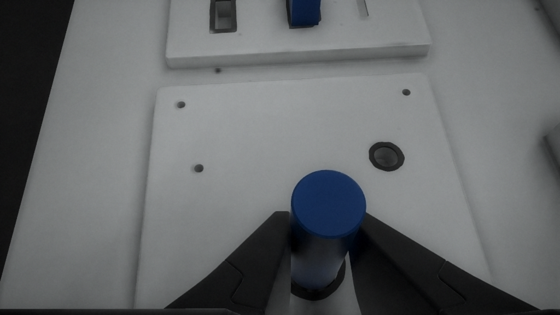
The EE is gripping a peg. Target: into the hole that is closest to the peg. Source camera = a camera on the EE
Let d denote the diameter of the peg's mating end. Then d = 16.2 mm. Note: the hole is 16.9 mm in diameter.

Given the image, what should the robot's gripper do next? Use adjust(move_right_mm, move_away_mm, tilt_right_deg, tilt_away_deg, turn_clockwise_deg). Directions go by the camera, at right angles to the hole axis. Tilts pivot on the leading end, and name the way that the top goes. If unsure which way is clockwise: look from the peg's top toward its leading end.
adjust(-0.4, -0.4, 0, 0, 0)
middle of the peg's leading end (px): [312, 263]
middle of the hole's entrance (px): [311, 264]
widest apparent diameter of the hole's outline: 55 px
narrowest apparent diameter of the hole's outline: 52 px
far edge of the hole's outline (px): [317, 239]
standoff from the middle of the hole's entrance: 0.2 mm
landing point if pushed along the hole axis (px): [312, 264]
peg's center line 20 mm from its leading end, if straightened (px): [317, 244]
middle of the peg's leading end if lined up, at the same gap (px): [311, 264]
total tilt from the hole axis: 0°
